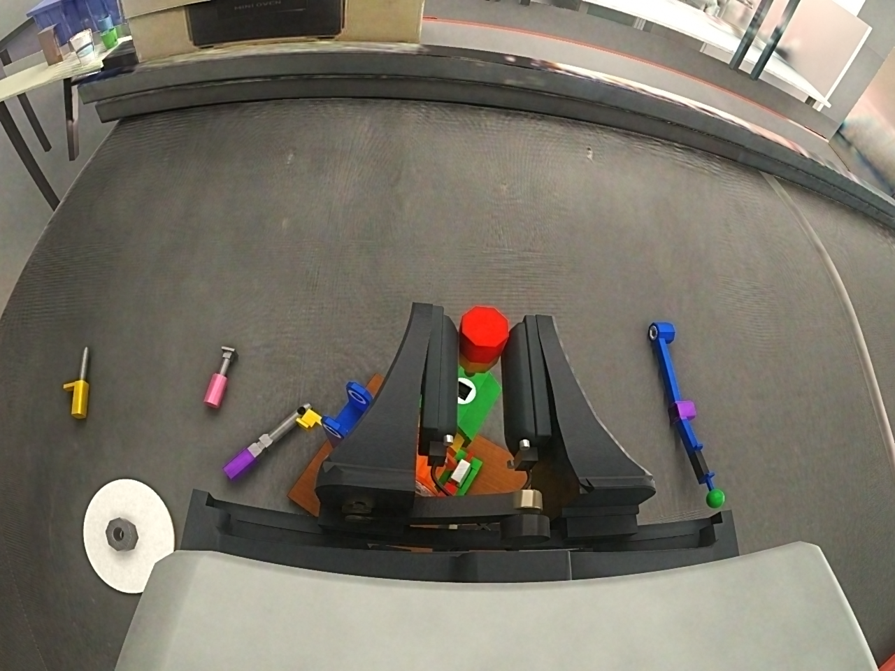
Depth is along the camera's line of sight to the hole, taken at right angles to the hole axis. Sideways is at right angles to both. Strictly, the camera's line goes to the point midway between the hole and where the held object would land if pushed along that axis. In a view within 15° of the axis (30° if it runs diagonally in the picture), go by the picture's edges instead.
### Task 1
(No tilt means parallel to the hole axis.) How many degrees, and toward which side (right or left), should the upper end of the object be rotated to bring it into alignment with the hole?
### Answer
1.6° to the right

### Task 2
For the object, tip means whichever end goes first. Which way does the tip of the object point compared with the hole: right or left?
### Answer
Right

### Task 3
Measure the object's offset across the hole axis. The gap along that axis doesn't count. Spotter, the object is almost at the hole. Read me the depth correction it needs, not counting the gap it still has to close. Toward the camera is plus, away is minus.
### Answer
-3 mm

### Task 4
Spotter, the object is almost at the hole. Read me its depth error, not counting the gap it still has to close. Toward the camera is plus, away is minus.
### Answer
+3 mm
